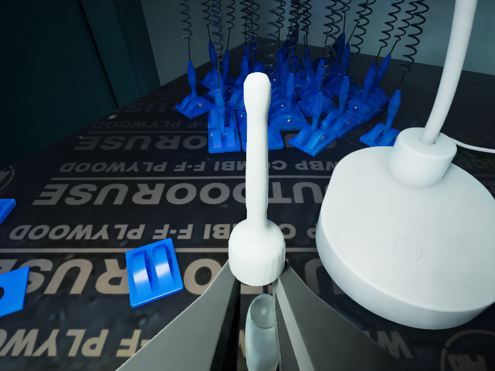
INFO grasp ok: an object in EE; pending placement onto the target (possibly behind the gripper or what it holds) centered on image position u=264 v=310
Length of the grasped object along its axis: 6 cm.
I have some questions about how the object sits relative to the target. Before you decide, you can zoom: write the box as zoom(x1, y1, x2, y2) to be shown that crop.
zoom(180, 180, 350, 350)
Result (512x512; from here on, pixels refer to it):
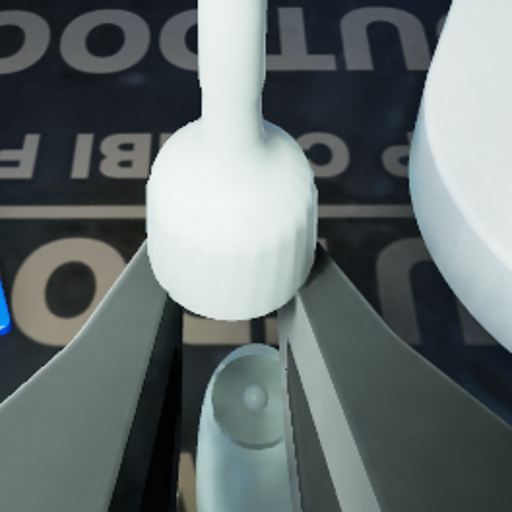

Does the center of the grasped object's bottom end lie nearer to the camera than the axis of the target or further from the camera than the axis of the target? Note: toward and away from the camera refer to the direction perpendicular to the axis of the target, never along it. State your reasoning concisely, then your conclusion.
Bottom at [231, 244], target at [255, 392]
Gap along the axis ≈ 48.1 mm
Pushed straight on, it lands at [229, 422]
Its miss has a component of 31.6 px nearer to the camera
Scale that way ≈ 6.84 px/mm
Offset = 31.6 / 6.84 = 4.6 mm
So: nearer

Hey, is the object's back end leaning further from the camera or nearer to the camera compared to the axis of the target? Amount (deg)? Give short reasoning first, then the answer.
If it were straight, the object would be seen about 32° from end-on
It's seen about 34° from end-on
Its back end leans 34 - 32 = 2° further from the camera, so its bottom points nearer to the camera
So: further, 2°

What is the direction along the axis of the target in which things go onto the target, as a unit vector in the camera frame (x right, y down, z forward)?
[0.02, 0.73, 0.69]

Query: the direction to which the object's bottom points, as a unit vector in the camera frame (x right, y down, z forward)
[0.02, 0.75, 0.66]

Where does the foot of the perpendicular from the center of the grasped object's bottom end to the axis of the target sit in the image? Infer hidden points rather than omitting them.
[266, 209]

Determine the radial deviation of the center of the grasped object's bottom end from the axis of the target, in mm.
5.9 mm
